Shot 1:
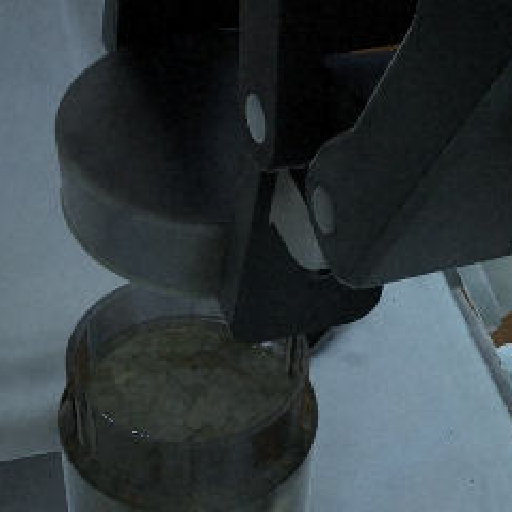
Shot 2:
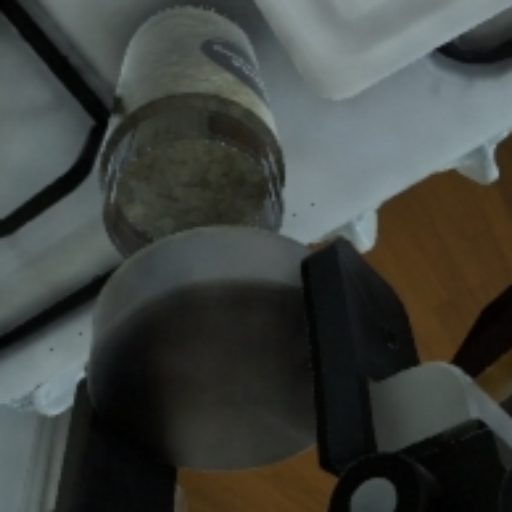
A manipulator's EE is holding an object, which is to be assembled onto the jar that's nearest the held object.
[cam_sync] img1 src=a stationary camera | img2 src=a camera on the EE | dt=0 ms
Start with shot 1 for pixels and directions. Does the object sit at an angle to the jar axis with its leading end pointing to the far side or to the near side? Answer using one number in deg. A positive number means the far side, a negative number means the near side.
0
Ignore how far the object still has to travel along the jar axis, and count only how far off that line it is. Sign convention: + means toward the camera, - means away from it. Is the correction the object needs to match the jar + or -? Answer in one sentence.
The correction is +.
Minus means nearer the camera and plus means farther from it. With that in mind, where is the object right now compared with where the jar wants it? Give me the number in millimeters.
+3.3 mm
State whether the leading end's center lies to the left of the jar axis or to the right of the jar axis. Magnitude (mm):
5.0 mm right
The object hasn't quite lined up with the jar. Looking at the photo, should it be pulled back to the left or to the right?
It should be pulled back to the left.
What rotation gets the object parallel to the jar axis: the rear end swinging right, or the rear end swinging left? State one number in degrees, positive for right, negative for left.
2
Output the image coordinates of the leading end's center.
(224,191)
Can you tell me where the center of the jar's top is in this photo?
(190,354)
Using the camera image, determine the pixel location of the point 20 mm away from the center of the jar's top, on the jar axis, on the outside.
(189,267)
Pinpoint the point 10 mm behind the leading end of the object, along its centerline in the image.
(222,138)
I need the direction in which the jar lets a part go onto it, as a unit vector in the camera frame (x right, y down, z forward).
[-0.18, 0.67, 0.72]
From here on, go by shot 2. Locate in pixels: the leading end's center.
(223,334)
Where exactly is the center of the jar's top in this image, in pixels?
(192,214)
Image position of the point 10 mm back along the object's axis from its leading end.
(225,375)
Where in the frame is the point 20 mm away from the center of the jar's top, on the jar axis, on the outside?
(194,273)
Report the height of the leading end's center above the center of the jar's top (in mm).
32.7
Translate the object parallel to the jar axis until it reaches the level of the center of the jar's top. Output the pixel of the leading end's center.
(216,227)
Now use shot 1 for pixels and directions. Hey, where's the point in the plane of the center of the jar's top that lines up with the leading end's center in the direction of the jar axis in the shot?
(222,339)
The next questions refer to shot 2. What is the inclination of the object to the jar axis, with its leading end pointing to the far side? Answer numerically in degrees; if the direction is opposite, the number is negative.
2
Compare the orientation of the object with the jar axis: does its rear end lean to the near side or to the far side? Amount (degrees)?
2° to the near side
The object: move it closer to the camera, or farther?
Closer
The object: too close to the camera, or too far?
Too far
